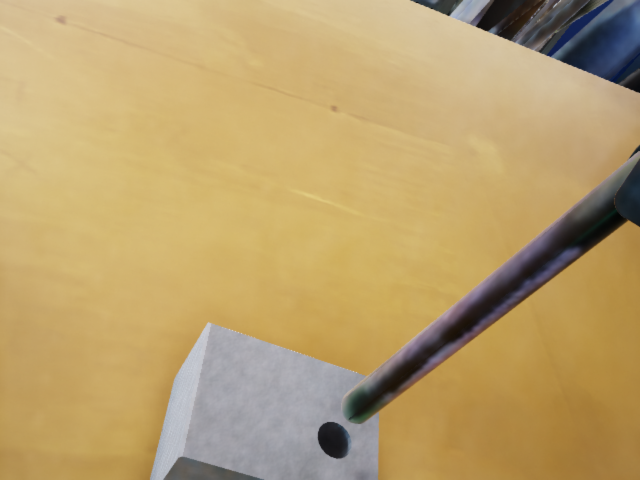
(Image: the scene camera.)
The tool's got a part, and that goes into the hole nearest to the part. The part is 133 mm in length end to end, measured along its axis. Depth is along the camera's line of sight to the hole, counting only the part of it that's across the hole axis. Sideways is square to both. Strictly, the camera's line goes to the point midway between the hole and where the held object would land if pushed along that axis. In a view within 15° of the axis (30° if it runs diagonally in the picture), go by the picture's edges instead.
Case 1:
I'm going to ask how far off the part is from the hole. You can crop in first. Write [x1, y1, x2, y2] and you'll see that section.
[280, 320, 430, 470]
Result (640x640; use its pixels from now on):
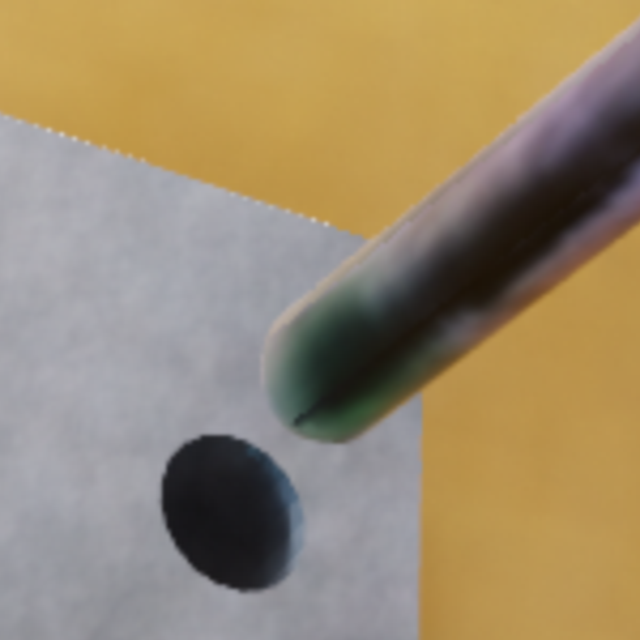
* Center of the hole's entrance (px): (233, 511)
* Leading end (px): (303, 390)
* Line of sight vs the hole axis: 39°
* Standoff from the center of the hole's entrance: 10 mm
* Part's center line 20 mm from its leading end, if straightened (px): (456, 230)
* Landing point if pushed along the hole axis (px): (236, 460)

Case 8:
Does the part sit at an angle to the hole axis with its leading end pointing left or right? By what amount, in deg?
6° left

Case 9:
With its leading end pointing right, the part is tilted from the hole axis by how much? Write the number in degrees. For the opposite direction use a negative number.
-6

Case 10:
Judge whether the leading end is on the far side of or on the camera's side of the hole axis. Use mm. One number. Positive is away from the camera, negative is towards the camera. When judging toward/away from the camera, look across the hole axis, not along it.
3
